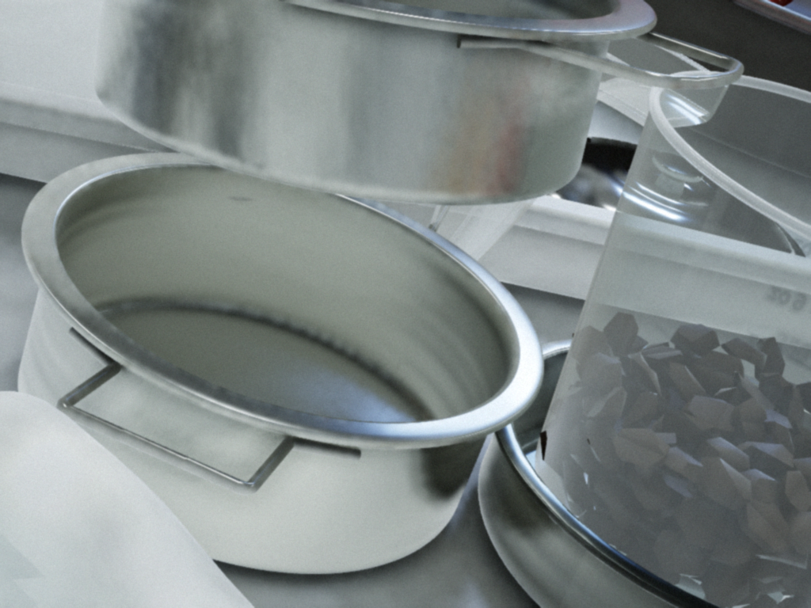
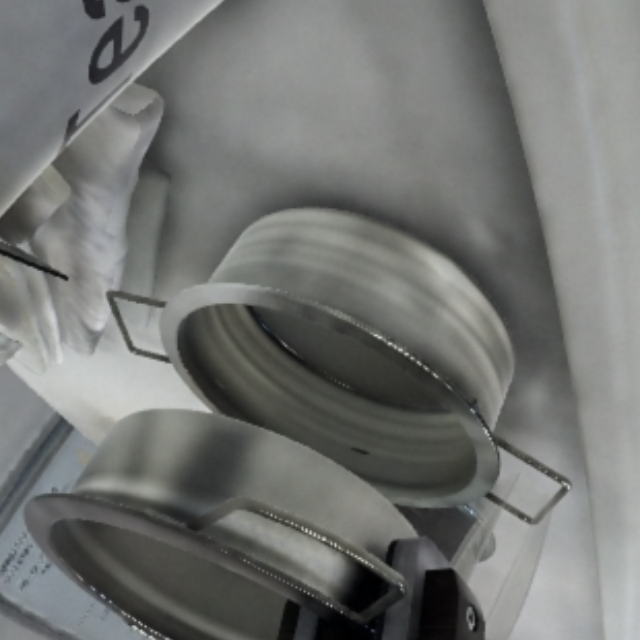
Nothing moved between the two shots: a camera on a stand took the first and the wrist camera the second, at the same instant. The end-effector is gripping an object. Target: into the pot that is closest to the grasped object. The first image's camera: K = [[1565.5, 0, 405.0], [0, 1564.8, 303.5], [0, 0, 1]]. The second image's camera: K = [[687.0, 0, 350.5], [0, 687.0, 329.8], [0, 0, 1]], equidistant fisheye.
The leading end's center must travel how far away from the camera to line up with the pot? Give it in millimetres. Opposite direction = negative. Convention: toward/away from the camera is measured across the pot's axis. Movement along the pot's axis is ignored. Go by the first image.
0.5
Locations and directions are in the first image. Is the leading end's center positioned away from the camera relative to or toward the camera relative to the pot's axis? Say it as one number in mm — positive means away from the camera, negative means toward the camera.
-0.5
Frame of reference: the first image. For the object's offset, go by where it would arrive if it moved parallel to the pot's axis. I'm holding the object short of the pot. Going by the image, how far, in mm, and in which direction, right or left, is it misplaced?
1.1 mm, left
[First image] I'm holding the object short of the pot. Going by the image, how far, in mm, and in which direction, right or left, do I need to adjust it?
1.1 mm, right
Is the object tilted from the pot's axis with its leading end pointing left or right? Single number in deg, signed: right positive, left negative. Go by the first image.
8
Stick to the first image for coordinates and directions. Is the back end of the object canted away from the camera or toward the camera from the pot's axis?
Away
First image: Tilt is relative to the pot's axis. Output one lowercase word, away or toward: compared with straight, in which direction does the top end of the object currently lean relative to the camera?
away
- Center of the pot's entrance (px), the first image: (293, 279)
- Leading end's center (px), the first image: (338, 126)
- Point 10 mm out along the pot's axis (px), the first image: (309, 232)
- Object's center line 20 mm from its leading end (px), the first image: (358, 13)
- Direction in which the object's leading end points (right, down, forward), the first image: [-0.18, 0.92, 0.35]
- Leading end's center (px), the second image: (262, 516)
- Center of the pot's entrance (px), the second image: (318, 416)
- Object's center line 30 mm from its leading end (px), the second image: (212, 623)
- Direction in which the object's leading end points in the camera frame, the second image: [0.32, -0.69, 0.65]
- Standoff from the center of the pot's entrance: 31.3 mm
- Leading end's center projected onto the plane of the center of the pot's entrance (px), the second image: (316, 413)
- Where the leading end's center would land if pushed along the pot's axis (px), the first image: (287, 278)
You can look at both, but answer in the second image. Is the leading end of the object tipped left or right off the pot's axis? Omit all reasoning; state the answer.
Left
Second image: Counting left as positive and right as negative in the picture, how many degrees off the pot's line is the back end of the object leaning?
-3°
